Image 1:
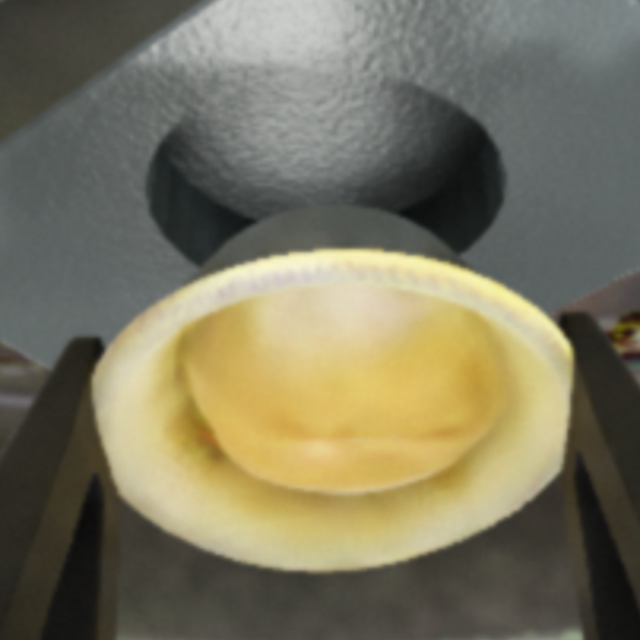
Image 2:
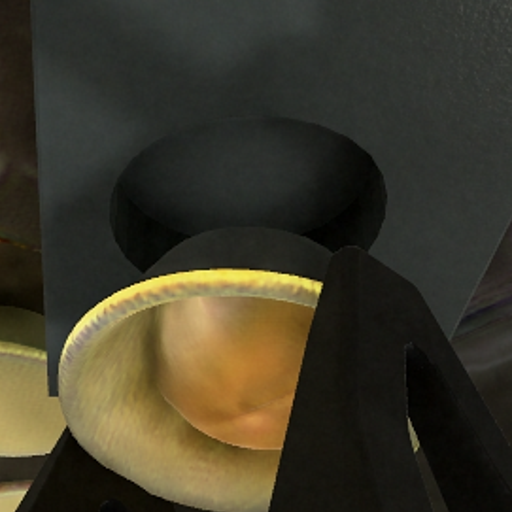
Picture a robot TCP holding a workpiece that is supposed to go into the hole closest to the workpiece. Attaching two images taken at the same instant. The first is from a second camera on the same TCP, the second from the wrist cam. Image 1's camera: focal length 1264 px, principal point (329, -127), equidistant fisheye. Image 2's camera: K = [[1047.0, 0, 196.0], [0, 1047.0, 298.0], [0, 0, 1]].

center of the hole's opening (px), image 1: (326, 198)
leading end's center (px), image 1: (332, 301)
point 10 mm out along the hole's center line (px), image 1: (327, 258)
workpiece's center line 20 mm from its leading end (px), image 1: (336, 426)
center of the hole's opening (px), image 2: (249, 218)
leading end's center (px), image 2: (254, 299)
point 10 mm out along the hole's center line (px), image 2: (251, 266)
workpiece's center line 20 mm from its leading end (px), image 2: (244, 402)
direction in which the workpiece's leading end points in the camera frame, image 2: [0.11, -0.73, 0.68]
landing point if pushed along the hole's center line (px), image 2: (250, 216)
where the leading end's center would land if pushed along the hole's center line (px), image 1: (330, 196)
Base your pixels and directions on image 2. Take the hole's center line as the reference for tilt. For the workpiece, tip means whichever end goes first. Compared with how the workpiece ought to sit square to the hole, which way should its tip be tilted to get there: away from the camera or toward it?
Toward it
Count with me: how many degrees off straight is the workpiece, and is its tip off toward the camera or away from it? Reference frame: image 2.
7 degrees, away from the camera.
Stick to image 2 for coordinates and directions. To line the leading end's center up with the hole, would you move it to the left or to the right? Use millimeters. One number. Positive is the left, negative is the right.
0.2
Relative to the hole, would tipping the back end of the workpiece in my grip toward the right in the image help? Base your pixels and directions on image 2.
Yes
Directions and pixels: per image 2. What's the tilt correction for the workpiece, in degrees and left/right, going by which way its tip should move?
6° left
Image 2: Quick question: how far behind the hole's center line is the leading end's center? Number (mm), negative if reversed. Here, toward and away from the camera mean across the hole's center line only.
-0.6
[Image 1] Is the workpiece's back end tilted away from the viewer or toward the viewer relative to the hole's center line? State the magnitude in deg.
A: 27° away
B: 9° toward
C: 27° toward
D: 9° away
B
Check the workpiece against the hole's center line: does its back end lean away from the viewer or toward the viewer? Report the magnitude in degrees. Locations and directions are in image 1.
toward, 9°
